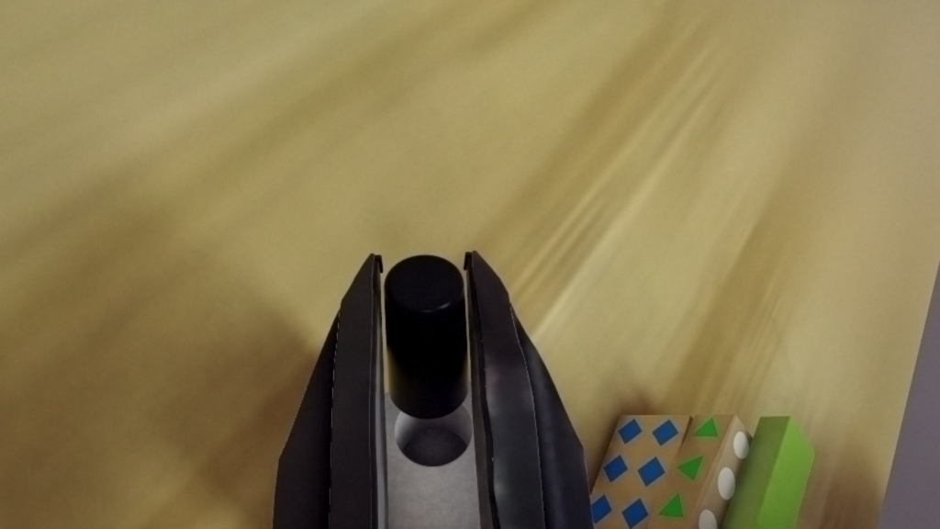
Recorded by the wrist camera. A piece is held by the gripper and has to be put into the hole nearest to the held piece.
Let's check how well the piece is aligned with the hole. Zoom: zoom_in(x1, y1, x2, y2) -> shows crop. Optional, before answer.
zoom_in(270, 219, 580, 529)
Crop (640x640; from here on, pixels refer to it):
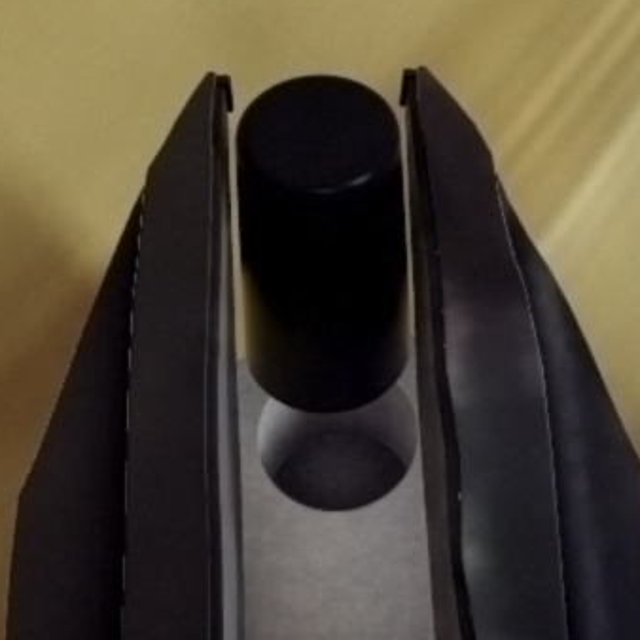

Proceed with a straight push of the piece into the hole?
No. Tilt the piece's back end 6 degrees closer to the camera, pivoting on its leading end. Then guide it straight in.
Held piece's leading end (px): (328, 343)
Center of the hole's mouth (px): (337, 433)
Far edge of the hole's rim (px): (332, 361)
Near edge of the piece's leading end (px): (333, 415)
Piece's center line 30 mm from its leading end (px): (317, 131)
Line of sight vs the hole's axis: 25 degrees
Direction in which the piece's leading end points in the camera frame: [-0.02, 0.71, 0.70]
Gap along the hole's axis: 19.8 mm
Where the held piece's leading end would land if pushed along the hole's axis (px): (334, 432)
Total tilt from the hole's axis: 6 degrees
